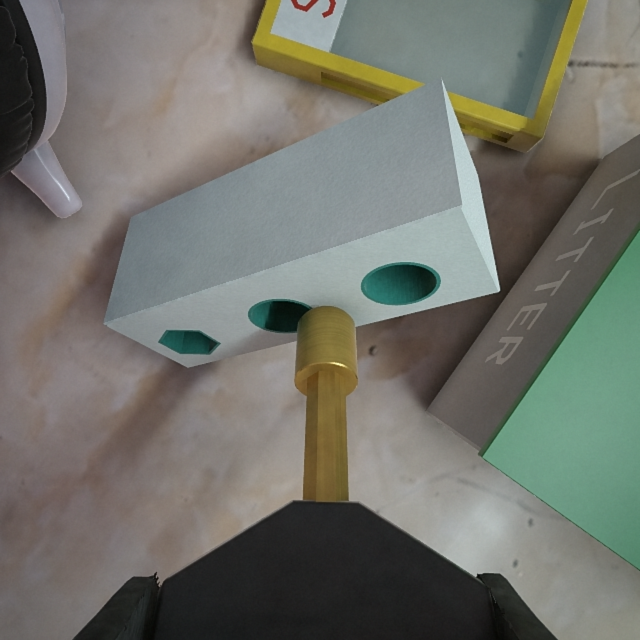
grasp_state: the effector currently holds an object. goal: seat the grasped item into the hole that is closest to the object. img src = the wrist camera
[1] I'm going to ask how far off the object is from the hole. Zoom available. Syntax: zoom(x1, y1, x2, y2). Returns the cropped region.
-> zoom(180, 230, 500, 550)
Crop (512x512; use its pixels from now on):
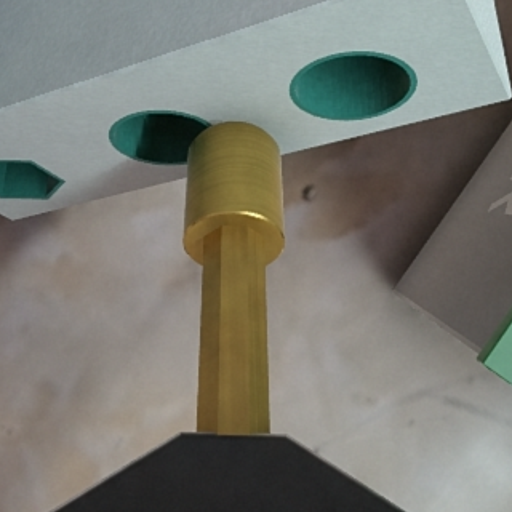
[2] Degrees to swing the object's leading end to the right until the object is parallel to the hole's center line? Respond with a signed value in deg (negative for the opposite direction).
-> -1
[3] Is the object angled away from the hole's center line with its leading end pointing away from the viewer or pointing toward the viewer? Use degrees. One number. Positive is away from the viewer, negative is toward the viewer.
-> 15
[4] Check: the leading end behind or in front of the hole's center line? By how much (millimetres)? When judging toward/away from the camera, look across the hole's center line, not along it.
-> 0.9 mm in front
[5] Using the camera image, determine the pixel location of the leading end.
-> [234, 148]
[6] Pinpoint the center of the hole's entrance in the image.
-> [165, 139]
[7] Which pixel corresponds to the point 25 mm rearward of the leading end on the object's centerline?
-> [233, 259]
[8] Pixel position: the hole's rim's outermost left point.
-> [114, 137]
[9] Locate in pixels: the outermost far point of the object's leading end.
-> [231, 178]
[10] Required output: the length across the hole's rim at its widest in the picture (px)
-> 102
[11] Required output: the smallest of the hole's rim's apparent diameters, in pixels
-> 50
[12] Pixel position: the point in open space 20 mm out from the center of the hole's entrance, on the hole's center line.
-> [159, 239]
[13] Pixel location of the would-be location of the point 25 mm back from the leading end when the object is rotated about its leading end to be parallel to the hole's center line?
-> [233, 277]
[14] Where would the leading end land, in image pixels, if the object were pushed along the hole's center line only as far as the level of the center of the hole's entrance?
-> [234, 139]
